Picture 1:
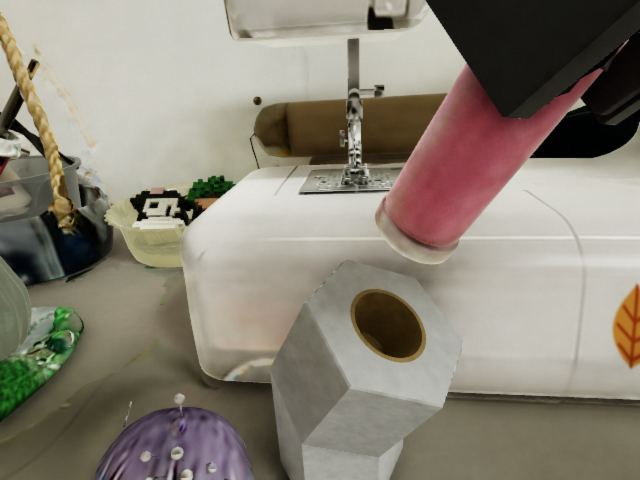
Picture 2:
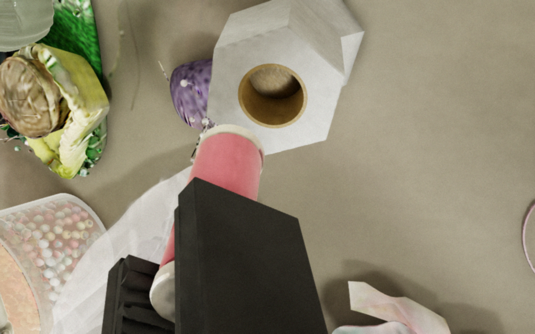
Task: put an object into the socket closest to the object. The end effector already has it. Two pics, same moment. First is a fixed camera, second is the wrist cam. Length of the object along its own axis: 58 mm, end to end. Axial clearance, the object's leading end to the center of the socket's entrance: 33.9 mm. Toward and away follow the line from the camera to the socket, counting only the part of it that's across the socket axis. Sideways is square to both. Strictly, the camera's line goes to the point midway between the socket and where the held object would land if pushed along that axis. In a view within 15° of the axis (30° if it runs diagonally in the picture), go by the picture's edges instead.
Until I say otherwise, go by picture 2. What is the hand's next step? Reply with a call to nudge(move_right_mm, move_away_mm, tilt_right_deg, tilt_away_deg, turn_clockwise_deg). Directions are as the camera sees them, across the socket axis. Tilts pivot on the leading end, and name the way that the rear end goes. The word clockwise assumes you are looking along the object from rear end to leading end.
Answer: nudge(9.4, -4.6, -1, -2, 0)
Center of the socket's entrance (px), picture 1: (388, 323)
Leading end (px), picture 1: (412, 232)
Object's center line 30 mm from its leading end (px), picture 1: (489, 124)
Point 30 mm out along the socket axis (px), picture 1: (441, 256)
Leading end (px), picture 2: (231, 152)
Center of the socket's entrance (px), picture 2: (272, 97)
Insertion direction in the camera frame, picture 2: [0.08, -0.56, 0.82]
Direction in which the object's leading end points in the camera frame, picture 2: [0.07, -0.59, 0.80]
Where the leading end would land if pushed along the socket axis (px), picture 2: (244, 102)
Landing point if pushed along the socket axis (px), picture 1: (356, 312)
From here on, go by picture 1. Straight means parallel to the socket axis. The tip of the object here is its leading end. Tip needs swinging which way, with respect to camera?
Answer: Toward the camera.
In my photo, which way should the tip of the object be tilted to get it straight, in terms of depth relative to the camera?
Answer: Toward the camera
